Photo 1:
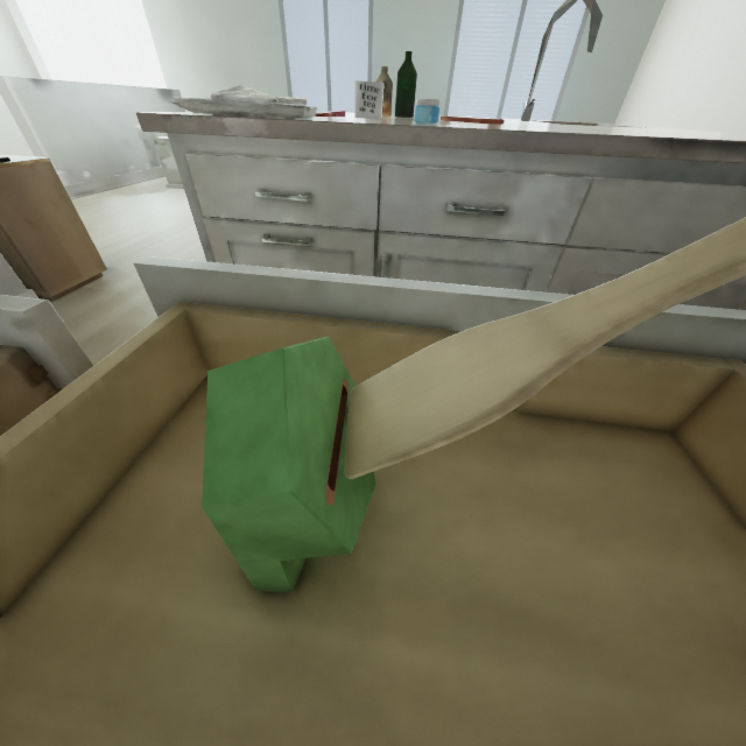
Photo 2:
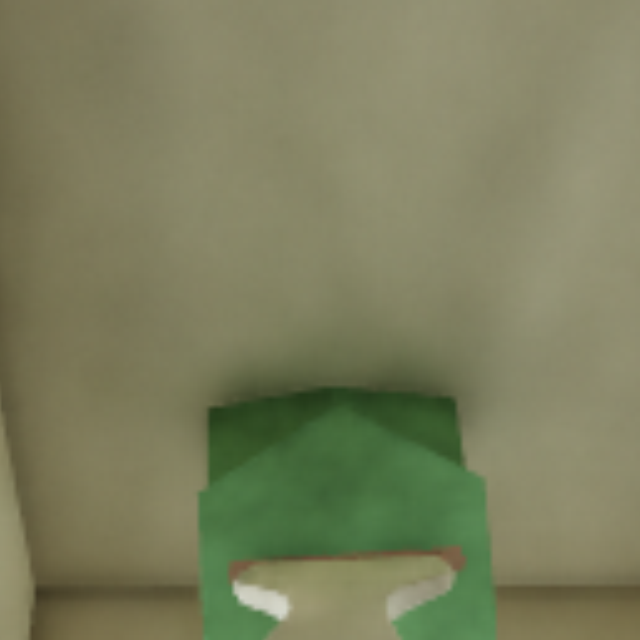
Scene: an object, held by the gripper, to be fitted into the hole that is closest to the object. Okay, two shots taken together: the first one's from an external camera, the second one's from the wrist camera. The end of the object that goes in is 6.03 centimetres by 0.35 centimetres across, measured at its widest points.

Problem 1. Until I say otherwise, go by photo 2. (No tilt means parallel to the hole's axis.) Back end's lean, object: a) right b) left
b

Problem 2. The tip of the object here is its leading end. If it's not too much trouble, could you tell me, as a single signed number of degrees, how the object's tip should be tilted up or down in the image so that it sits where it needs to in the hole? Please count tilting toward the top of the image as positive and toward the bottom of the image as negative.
-12°

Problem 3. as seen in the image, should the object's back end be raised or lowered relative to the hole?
it should be raised.

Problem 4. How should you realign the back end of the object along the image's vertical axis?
Tilt it up
